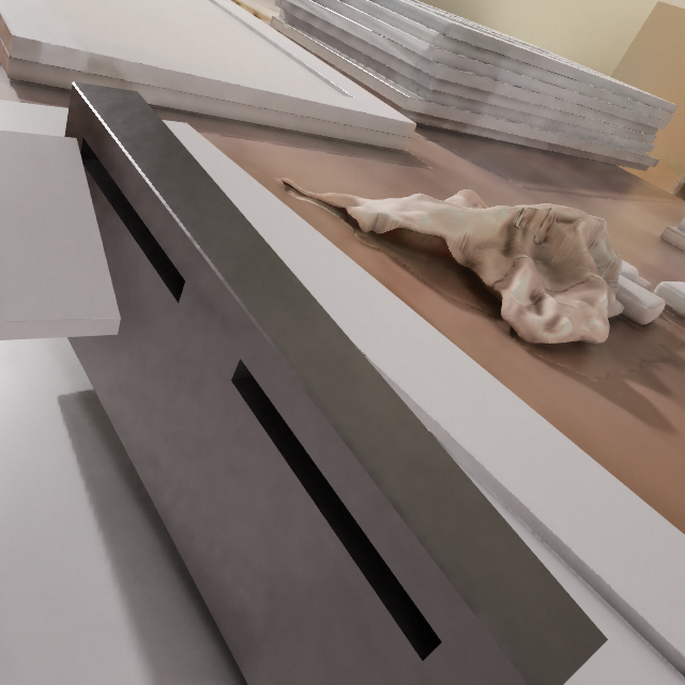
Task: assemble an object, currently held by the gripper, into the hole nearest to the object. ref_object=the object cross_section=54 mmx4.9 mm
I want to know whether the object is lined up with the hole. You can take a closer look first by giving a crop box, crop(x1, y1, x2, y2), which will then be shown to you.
crop(0, 40, 350, 390)
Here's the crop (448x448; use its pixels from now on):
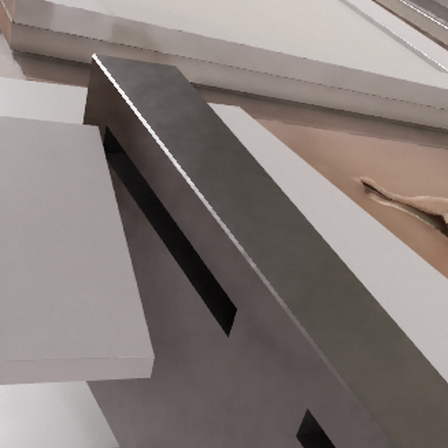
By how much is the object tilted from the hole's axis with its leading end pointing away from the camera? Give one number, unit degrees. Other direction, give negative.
-11
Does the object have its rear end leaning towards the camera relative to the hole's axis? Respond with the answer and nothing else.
No
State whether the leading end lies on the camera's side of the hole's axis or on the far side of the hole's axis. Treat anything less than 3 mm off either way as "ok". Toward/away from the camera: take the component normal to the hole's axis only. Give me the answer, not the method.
ok
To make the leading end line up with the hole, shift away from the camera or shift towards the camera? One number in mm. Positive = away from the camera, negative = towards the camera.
1.7
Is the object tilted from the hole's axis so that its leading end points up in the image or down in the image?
Down
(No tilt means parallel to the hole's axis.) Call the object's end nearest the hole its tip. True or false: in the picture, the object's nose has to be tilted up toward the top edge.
True
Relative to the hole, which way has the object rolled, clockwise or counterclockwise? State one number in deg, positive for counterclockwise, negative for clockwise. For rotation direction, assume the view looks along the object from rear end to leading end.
-8
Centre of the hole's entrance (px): (161,222)
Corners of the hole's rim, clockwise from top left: (106,125), (237,309), (228,337), (101,152)
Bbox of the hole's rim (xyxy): [101, 125, 237, 337]
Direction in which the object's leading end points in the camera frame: [0.85, -0.06, 0.52]
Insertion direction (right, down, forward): [0.73, -0.13, 0.67]
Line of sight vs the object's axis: 80°
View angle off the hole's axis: 66°
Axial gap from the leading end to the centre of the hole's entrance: 7.6 mm
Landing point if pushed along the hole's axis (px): (167,239)
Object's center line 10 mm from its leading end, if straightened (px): (56,239)
